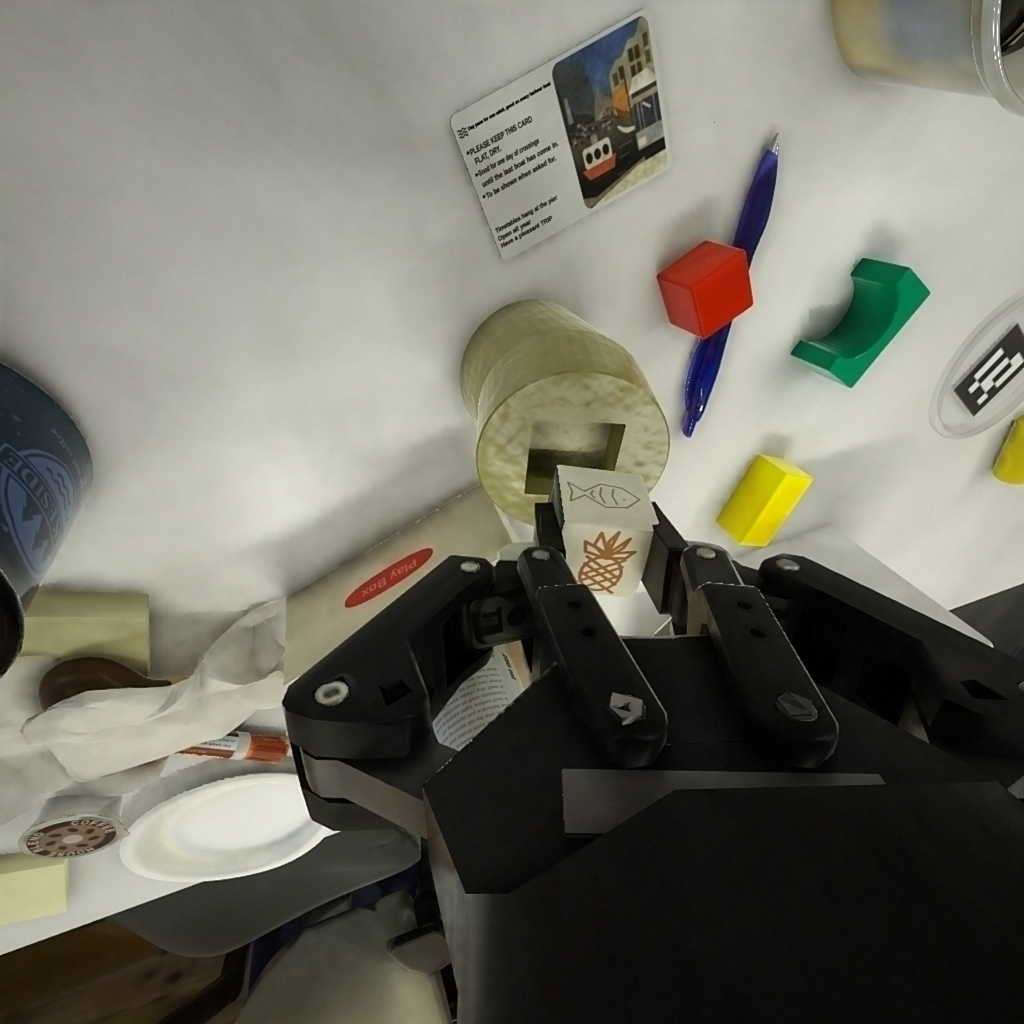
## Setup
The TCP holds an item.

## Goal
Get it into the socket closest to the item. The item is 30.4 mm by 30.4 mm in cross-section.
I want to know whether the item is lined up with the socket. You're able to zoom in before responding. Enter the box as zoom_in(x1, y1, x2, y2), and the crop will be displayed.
zoom_in(450, 350, 690, 590)
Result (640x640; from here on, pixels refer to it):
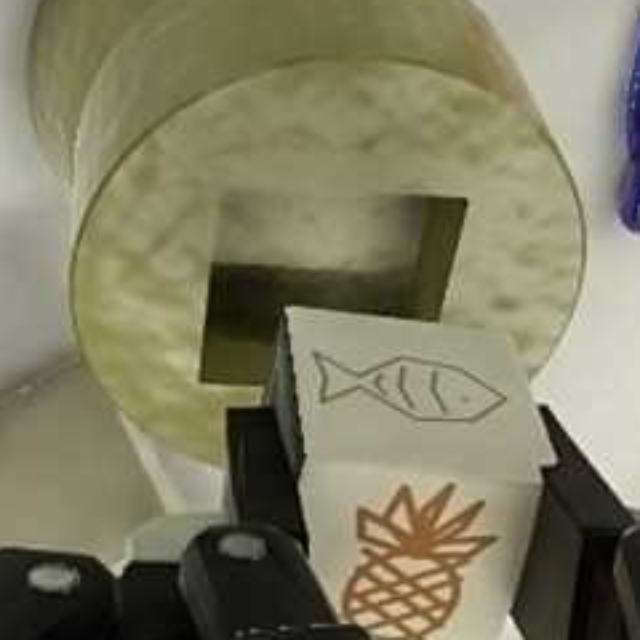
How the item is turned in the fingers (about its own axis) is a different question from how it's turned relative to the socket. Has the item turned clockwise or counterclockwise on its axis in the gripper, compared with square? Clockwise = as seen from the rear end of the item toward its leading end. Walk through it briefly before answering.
Across its leading end, its midline runs from (261, 396) to (478, 420)
Square in the fingers, that would run from (259, 406) to (481, 409)
So it's rolled about 7° clockwise
Answer: Clockwise
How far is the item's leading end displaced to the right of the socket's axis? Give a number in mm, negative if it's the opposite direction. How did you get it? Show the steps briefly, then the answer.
Leading end at (370, 408), socket at (326, 296)
Gap along the axis ≈ 22.7 mm
Pushed straight in, it lands at (348, 309)
Its miss has a component of 18.8 px right
Scale that way ≈ 6.82 px/mm
Offset = 18.8 / 6.82 = 2.8 mm
Answer: 2.8
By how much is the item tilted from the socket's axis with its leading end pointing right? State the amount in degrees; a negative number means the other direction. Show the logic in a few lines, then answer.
Leading end at (370, 408)
30 mm back along its center line: (403, 563)
If it were straight, that would be at (406, 571)
The difference has a component of 1.9 px left
At about 8.53 px/mm, that's 1.9 / 8.53 = 0.2 mm
Its rear end leans asin(0.2 / 30) = 0° that way
Answer: 0
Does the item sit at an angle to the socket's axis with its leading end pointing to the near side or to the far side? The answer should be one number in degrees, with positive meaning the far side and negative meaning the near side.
3
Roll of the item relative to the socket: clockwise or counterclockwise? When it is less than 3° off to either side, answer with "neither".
Clockwise
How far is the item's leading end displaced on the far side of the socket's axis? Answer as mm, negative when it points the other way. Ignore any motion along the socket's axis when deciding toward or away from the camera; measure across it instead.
3.4
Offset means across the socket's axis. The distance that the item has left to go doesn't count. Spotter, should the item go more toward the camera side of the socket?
Yes
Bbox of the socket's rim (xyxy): [197, 186, 470, 392]
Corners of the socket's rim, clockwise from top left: (218, 186), (470, 197), (421, 392), (197, 384)
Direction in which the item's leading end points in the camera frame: [-0.01, -0.62, 0.78]
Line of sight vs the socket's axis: 36°
